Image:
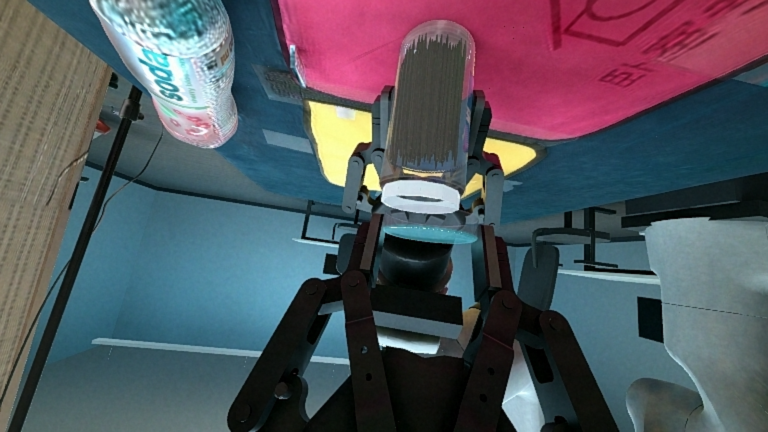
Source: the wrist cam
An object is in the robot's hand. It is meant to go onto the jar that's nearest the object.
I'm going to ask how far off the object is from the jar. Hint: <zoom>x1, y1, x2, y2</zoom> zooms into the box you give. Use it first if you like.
<zoom>340, 100, 540, 300</zoom>
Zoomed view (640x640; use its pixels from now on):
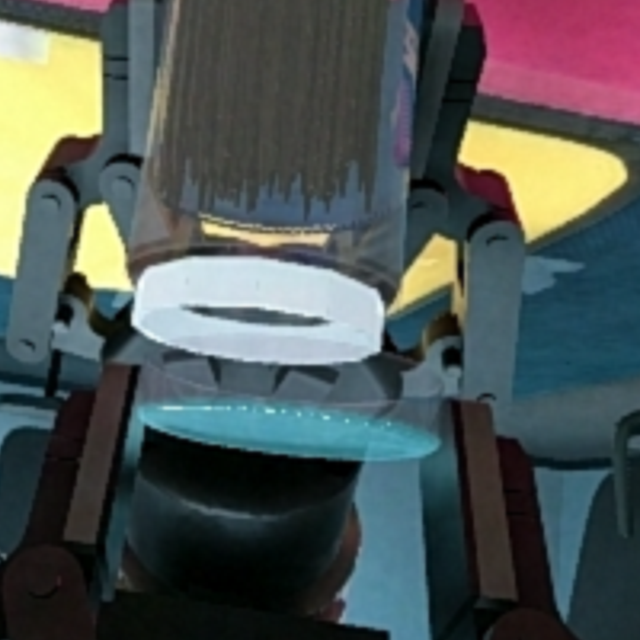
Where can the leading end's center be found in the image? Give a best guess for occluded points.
[288, 373]
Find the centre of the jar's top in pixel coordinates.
[252, 338]
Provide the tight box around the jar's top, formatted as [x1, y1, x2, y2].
[132, 303, 378, 365]
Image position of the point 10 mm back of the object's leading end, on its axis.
[283, 426]
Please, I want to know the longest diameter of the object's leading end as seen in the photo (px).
301
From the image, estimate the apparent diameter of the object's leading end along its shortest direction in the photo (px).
64
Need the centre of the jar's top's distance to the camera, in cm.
16.1 cm
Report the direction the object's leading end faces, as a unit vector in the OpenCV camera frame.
[0.13, -0.97, 0.20]
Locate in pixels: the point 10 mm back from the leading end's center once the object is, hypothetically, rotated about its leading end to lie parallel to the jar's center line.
[283, 426]
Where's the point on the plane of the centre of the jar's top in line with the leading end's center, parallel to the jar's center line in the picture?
[292, 336]
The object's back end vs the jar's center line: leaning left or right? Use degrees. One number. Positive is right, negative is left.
0.6
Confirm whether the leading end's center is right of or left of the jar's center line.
right
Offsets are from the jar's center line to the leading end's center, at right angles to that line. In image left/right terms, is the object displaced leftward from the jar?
No
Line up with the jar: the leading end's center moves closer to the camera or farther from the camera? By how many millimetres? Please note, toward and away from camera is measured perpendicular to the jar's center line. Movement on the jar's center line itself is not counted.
Can't tell exactly from this view: somewhere between 2.0 mm closer and 9.0 mm farther. A closer look or another angle would help.
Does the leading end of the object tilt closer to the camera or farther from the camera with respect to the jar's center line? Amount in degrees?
1.3° farther
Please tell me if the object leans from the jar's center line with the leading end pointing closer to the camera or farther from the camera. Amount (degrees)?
1.3° farther
